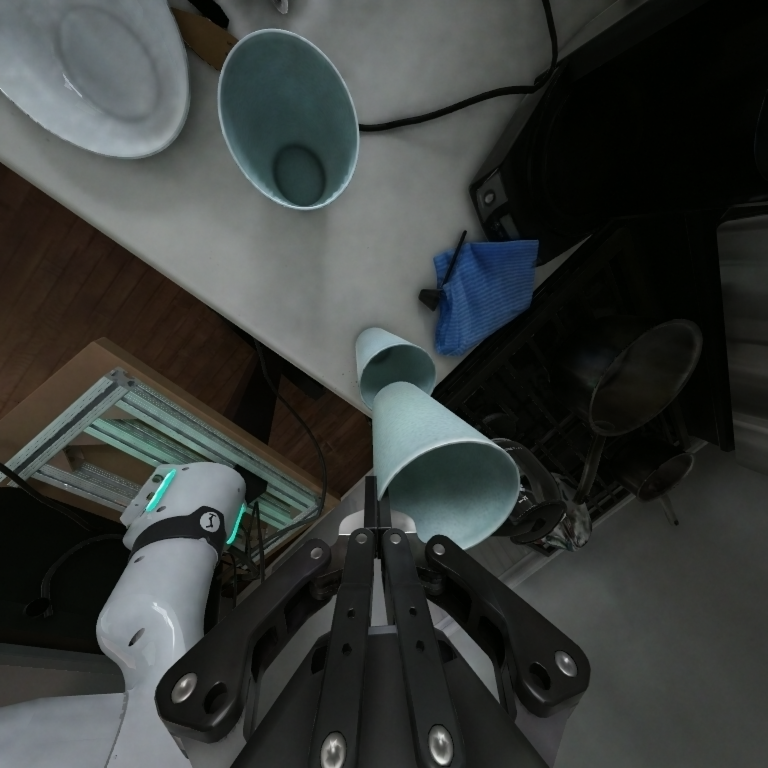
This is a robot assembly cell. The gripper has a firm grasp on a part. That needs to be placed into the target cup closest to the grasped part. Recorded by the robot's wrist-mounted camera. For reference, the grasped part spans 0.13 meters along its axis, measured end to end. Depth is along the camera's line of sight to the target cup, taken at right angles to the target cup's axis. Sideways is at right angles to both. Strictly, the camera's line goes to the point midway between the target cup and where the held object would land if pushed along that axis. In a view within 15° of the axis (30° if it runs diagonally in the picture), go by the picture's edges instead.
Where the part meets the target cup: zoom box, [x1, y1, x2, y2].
[280, 320, 550, 590]
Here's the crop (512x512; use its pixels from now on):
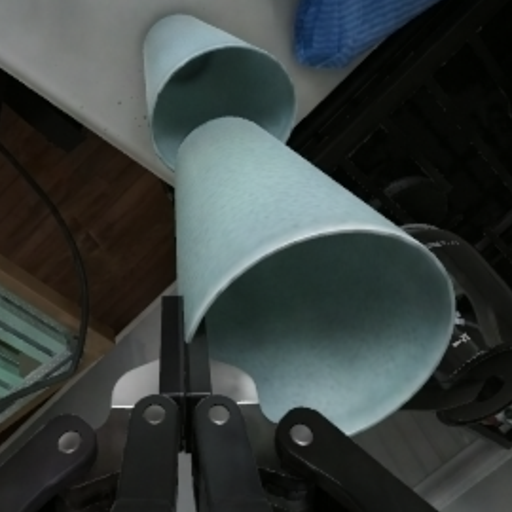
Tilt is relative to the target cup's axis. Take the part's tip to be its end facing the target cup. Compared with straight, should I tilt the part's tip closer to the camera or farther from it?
Closer to the camera.
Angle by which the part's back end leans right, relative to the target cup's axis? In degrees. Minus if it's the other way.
-1
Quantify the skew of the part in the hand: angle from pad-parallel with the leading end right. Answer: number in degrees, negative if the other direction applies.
-8
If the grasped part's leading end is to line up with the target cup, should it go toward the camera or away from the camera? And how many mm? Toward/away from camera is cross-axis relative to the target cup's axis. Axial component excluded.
toward, 10.1 mm
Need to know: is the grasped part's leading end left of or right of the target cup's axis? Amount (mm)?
left, 13.7 mm
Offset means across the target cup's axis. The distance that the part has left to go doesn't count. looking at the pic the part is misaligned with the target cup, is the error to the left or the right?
to the left
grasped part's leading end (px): (224, 163)
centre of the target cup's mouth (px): (226, 119)
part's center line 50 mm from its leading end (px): (250, 212)
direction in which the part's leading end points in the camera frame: [-0.18, -0.37, 0.91]
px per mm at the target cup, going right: 1.7
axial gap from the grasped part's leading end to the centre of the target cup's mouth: 21.1 mm
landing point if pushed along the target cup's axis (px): (213, 144)
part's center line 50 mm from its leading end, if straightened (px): (256, 219)
